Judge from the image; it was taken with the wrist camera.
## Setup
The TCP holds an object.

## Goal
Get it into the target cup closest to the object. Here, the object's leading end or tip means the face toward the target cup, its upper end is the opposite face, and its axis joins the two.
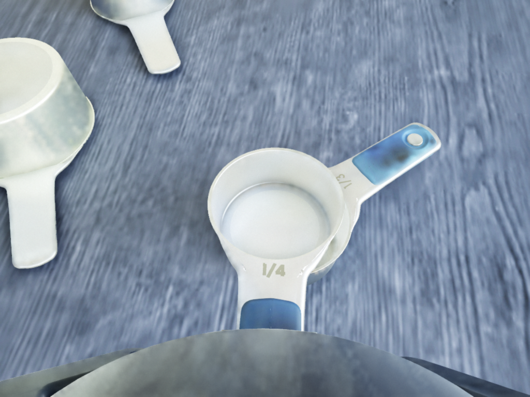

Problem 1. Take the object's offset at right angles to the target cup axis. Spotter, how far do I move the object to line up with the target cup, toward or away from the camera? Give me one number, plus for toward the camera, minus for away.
-12.7 mm
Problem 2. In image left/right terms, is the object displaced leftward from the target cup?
Yes
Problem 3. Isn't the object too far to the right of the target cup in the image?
No
